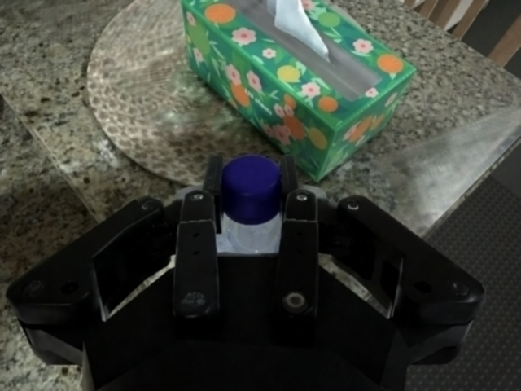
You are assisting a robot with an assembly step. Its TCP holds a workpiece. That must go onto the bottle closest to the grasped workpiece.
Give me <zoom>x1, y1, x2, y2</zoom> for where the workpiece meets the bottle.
<zoom>190, 150, 310, 270</zoom>
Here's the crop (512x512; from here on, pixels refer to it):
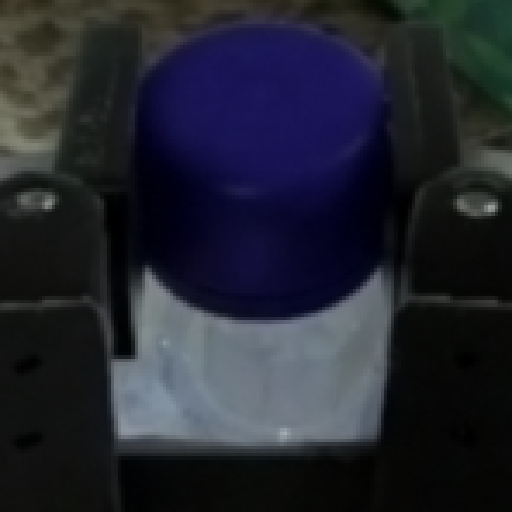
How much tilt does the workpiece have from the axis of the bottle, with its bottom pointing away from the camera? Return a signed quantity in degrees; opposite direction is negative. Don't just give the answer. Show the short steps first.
Bottom at (264, 227)
20 mm back along its center line: (260, 96)
If it were straight, that would be at (271, 140)
The difference has a component of 46.6 px away from the camera
At about 8.15 px/mm, that's 46.6 / 8.15 = 5.7 mm
Its rear end leans asin(5.7 / 20) = 17° that way, so its bottom points toward the camera
Answer: -17
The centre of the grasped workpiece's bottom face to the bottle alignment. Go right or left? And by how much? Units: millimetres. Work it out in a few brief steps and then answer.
Bottom at (264, 227), bottle at (291, 286)
Gap along the axis ≈ 12.7 mm
Pushed straight on, it lands at (260, 274)
Its miss has a component of 31.1 px left
Scale that way ≈ 8.15 px/mm
Offset = 31.1 / 8.15 = 3.8 mm
Answer: 3.8 mm right
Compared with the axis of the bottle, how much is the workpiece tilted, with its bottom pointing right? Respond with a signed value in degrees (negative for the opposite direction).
+5
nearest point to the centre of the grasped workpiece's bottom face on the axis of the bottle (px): (296, 239)
